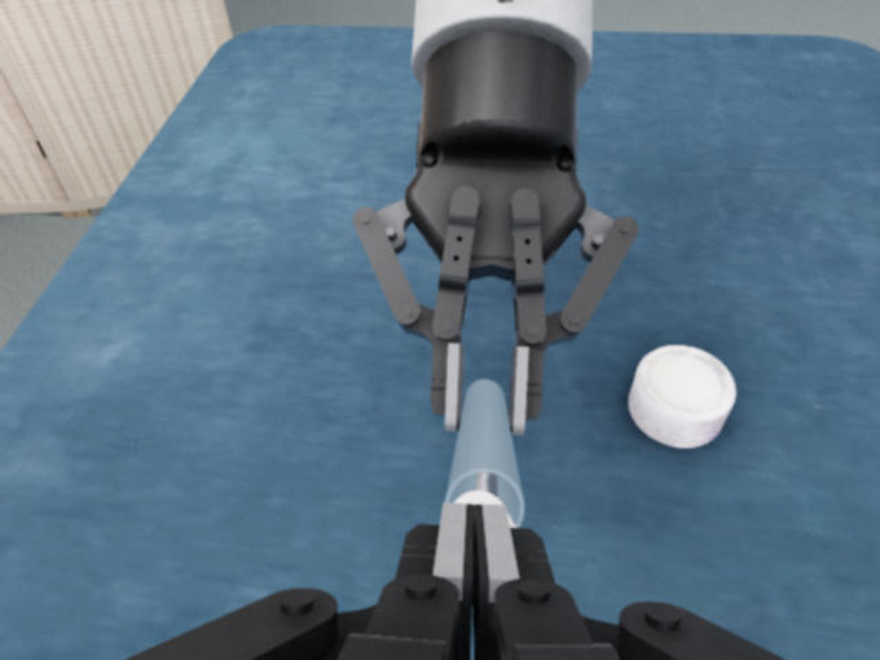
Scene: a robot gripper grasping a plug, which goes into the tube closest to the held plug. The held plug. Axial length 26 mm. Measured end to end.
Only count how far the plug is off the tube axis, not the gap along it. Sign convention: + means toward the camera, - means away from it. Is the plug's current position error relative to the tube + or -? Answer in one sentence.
The error is -.

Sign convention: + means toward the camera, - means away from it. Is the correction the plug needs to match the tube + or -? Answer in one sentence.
The correction is +.

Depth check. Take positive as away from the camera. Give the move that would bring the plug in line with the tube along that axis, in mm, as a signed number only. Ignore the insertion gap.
-1.6

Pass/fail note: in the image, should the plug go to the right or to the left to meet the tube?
To the right
